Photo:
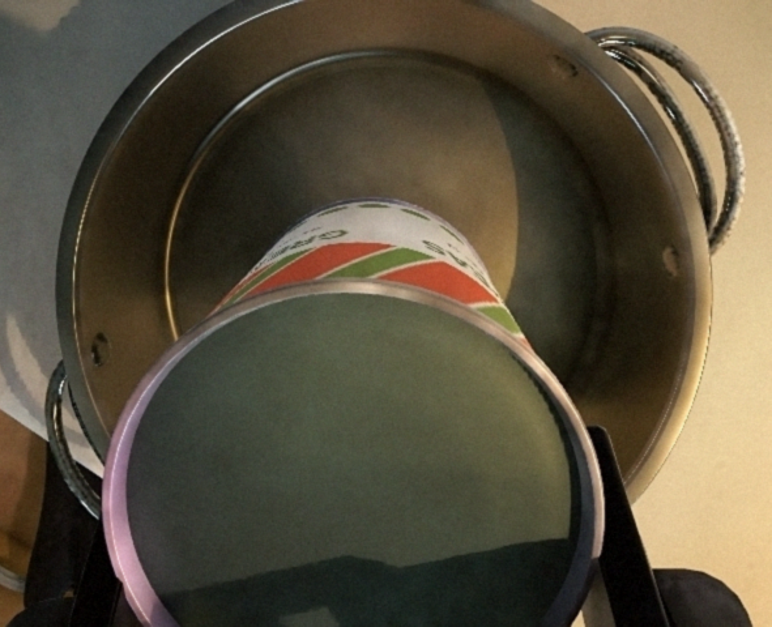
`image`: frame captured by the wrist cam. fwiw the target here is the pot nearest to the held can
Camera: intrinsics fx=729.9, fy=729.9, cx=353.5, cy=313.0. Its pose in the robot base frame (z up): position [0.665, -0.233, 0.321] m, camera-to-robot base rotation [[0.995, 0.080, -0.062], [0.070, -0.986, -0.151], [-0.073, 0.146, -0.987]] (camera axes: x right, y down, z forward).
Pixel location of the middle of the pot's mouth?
[374, 313]

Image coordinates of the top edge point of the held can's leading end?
[370, 197]

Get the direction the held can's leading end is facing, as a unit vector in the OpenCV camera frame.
[0.05, -0.25, 0.97]

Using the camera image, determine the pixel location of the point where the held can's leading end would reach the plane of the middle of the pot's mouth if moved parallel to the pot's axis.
[374, 311]

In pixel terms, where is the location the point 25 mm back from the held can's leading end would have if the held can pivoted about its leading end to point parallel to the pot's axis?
[366, 338]

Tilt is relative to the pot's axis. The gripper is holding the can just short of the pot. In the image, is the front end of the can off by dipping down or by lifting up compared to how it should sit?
up

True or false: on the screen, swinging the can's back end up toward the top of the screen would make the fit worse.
False

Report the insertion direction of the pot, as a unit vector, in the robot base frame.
[0.00, 0.00, -1.00]

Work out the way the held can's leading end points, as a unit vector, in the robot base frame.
[-0.03, 0.11, -0.99]

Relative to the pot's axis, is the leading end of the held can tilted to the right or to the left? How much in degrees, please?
Left, 1°

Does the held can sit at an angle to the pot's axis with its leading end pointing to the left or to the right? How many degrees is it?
Left, 1°

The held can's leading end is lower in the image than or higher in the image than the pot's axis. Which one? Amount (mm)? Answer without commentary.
Higher, 0.6 mm

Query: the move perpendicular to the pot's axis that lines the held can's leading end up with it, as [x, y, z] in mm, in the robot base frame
[0.1, -0.6, 0.0]
